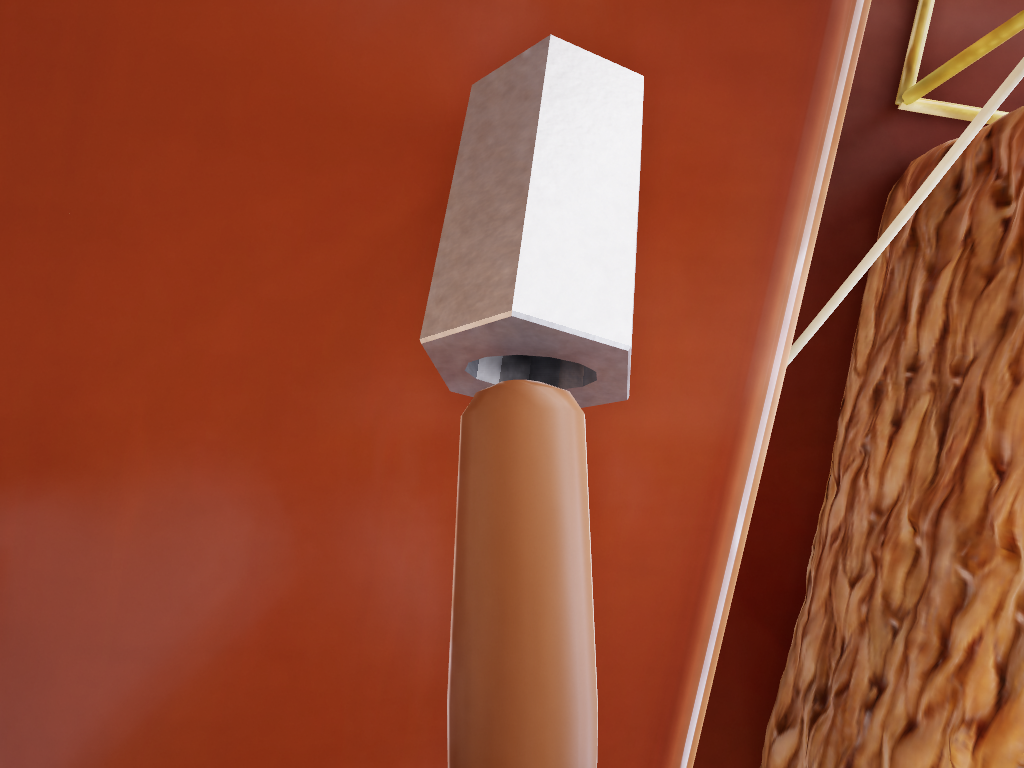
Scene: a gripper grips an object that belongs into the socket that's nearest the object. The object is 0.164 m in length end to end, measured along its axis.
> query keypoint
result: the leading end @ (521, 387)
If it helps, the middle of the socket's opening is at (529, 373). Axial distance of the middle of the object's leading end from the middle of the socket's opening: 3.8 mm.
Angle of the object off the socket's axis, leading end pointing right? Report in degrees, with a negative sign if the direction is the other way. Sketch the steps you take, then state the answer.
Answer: Leading end at (521, 387)
30 mm back along its center line: (520, 623)
If it were straight, that would be at (491, 625)
The difference has a component of 29.4 px right
At about 8.36 px/mm, that's 29.4 / 8.36 = 3.5 mm
Its rear end leans asin(3.5 / 30) = 7° that way, so its leading end points left
Answer: -7
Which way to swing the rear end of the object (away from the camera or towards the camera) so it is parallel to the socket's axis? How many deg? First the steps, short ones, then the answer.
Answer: If it were straight, the object would be seen about 67° from end-on
It's seen about 79° from end-on
Its rear end leans 79 - 67 = 12° away from the camera, so its leading end points towards the camera
Answer: towards, 12°
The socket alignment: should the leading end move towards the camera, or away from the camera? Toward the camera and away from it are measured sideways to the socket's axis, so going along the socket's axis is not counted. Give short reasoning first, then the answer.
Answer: Leading end at (521, 387), socket at (529, 373)
Gap along the axis ≈ 3.8 mm
Pushed straight in, it lands at (524, 362)
Its miss has a component of 10.6 px towards the camera
Scale that way ≈ 3.06 px/mm
Offset = 10.6 / 3.06 = 3.5 mm
Answer: away
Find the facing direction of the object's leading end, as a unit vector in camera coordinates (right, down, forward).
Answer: [0.01, -0.98, 0.20]
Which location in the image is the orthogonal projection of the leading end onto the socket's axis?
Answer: (526, 397)
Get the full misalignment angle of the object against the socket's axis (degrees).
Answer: 14°
